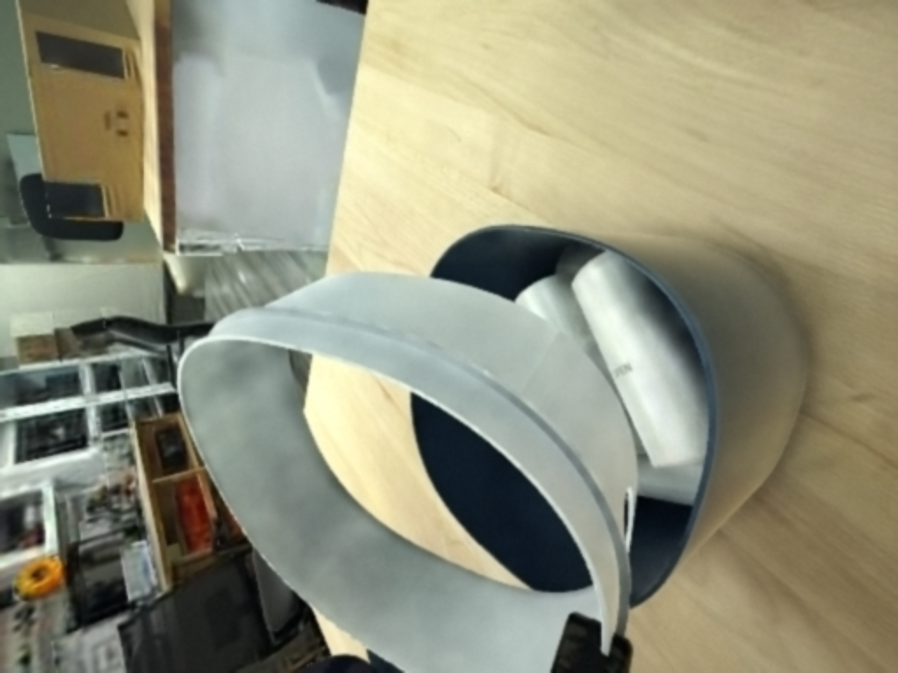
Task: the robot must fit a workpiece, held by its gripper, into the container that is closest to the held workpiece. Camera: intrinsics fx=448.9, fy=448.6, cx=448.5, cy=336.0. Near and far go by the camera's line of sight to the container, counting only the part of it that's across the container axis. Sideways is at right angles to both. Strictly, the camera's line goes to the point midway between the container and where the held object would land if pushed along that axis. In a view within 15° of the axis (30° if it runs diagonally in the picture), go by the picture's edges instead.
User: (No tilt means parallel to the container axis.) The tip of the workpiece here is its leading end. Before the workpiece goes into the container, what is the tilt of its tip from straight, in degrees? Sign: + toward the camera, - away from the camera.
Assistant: -7.2°

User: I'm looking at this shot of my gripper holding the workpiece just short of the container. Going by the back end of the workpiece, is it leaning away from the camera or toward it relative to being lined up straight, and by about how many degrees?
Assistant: Toward the camera, 7.2°
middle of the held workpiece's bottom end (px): (435, 448)
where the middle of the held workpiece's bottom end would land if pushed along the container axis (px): (505, 425)
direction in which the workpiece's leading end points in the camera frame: [0.48, -0.48, 0.73]
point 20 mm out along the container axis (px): (476, 422)

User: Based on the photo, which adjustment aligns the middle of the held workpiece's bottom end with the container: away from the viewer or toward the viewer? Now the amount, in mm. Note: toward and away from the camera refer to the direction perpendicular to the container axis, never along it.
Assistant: 8 mm toward

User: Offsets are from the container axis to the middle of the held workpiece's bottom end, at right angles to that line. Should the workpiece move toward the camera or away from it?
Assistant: toward

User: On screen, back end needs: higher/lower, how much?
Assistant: Higher, 26.8°

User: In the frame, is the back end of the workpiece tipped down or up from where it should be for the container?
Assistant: down
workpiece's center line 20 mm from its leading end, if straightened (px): (384, 466)
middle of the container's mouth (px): (515, 410)
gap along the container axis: 34 mm
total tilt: 27.7 degrees
